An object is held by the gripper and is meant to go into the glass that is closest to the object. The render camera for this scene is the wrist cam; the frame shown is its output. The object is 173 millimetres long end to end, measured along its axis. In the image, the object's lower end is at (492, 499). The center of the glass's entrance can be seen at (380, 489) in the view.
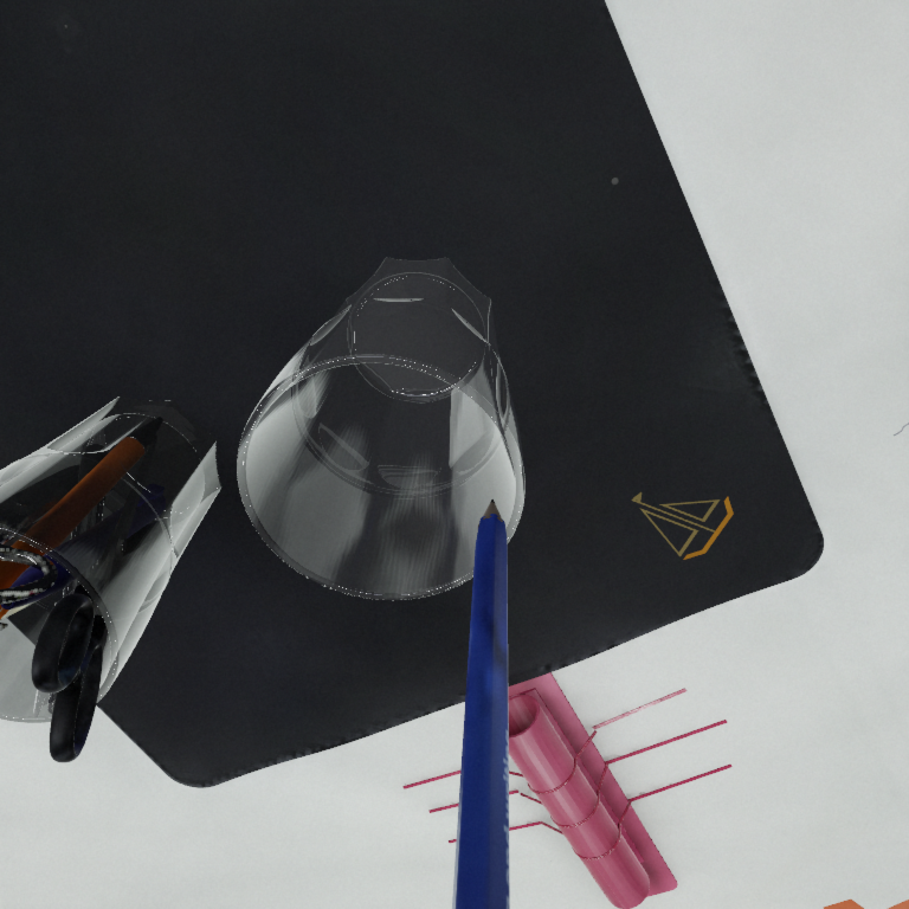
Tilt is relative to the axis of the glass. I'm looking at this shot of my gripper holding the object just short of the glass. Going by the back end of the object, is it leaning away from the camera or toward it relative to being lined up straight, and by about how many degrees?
Toward the camera, 7°

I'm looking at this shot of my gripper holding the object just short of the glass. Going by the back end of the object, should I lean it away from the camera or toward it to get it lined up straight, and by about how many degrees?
Away from the camera, 7°

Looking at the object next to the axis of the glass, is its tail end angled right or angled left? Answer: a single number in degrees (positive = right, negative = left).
-1

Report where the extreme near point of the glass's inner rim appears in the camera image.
(391, 364)

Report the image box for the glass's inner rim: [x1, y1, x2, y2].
[244, 364, 515, 595]

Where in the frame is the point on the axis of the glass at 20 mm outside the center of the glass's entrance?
(369, 532)

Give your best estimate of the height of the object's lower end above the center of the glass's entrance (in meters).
0.0014 m

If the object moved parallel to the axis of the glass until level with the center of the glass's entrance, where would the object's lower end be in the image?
(492, 496)
